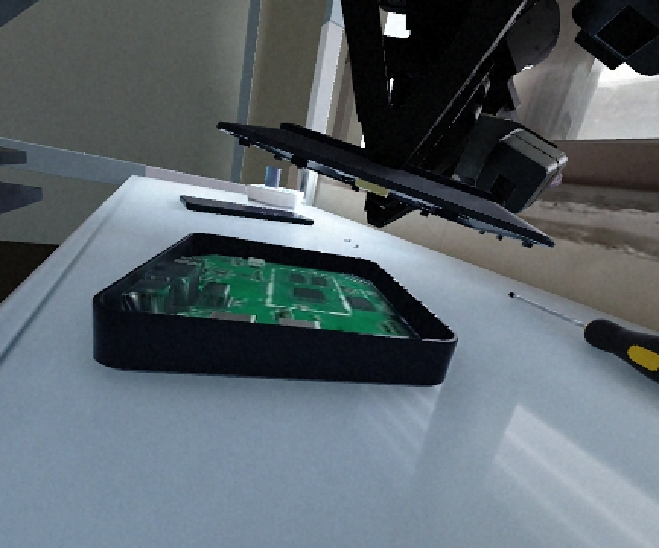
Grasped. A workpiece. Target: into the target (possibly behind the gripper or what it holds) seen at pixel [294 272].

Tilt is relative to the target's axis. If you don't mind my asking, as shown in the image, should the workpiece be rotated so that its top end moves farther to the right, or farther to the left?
Its top end should move 7° farther to the left.

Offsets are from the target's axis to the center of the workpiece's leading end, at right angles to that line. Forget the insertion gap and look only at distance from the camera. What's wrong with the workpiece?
Too far from the camera.

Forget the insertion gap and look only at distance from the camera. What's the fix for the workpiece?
Move it toward the camera.

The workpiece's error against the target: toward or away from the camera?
Away

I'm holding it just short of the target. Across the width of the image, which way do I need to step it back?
To the left.

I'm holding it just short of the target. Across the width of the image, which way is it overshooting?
To the right.

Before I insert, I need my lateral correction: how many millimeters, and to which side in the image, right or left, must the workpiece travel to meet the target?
32.1 mm, left
